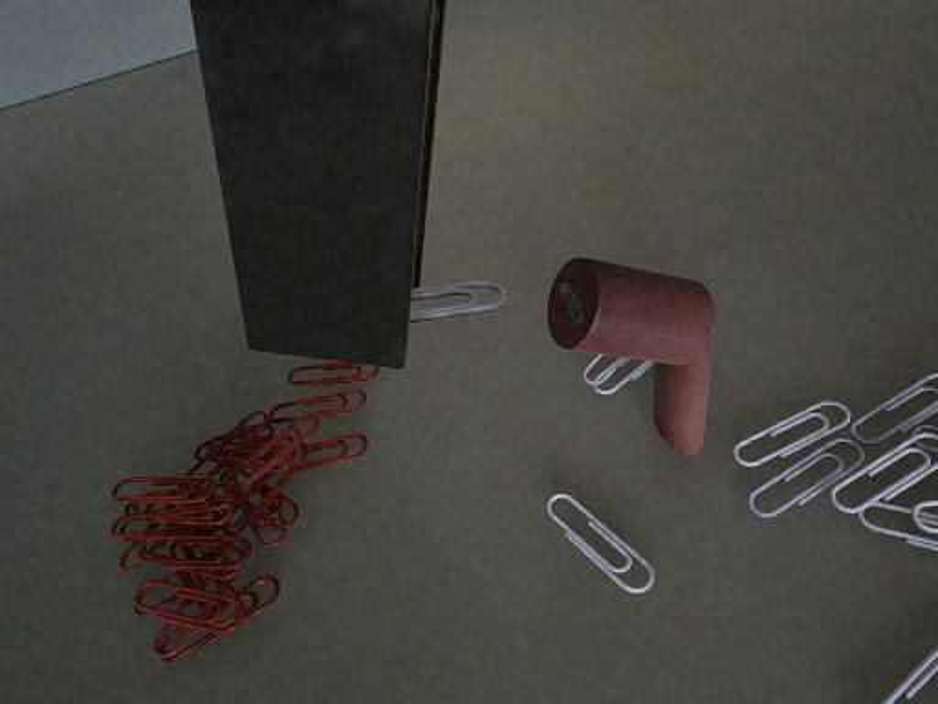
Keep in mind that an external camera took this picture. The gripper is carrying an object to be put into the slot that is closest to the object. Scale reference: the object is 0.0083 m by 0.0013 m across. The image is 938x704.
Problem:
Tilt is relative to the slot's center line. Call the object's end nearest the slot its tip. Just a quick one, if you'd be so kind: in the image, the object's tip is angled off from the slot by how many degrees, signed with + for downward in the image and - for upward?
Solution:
-17°
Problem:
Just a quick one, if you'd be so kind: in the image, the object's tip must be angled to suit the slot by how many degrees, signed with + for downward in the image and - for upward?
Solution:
+17°
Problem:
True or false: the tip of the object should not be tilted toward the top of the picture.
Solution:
True
